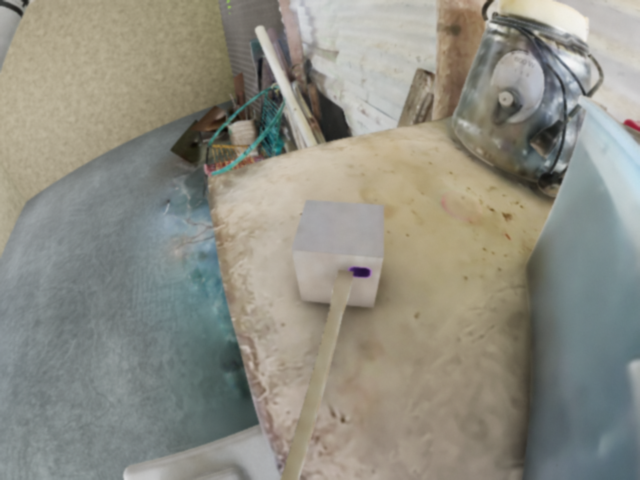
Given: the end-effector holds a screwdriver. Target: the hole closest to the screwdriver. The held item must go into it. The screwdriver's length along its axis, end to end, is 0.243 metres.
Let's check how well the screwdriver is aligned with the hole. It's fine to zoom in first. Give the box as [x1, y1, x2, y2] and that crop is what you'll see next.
[300, 220, 400, 320]
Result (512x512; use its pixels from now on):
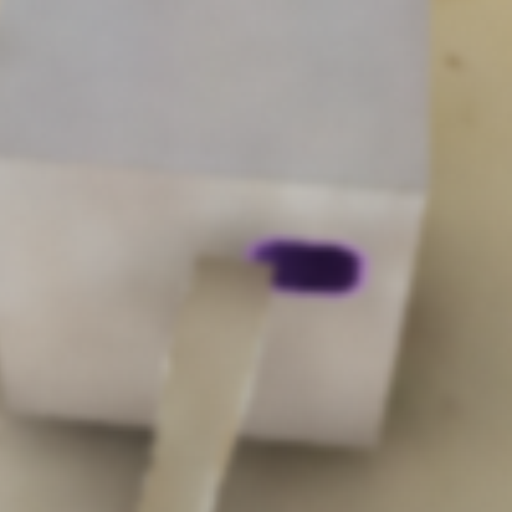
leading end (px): [236, 261]
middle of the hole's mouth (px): [306, 268]
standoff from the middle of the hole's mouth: 2 mm
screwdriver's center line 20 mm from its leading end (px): [195, 430]

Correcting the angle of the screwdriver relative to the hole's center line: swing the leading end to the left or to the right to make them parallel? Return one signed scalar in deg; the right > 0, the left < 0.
-5
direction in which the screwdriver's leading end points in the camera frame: [0.24, -0.69, 0.68]

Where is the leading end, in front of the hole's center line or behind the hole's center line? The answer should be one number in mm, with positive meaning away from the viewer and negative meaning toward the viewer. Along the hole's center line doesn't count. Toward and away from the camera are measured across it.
-2
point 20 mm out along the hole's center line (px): [290, 440]
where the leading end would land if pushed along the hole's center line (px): [237, 248]
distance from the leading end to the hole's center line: 7 mm
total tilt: 5°
